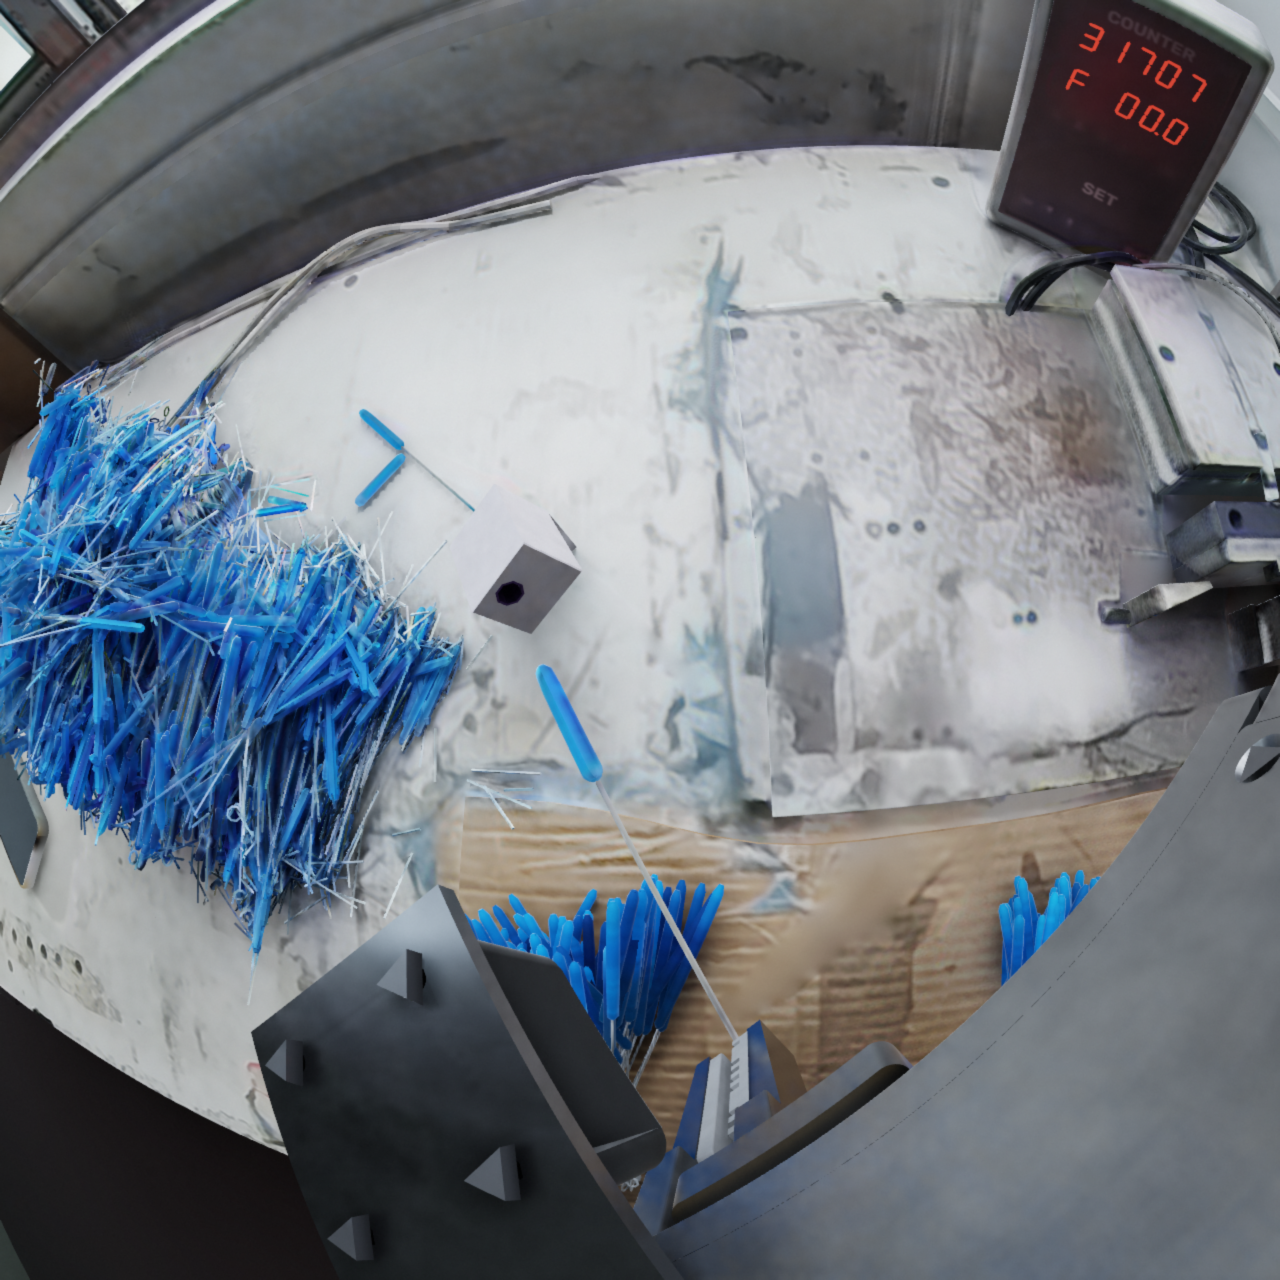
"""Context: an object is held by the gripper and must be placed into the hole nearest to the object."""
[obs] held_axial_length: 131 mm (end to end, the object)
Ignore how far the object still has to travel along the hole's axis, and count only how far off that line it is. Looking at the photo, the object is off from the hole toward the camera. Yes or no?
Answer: No
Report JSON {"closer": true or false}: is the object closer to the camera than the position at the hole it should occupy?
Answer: {"closer": false}
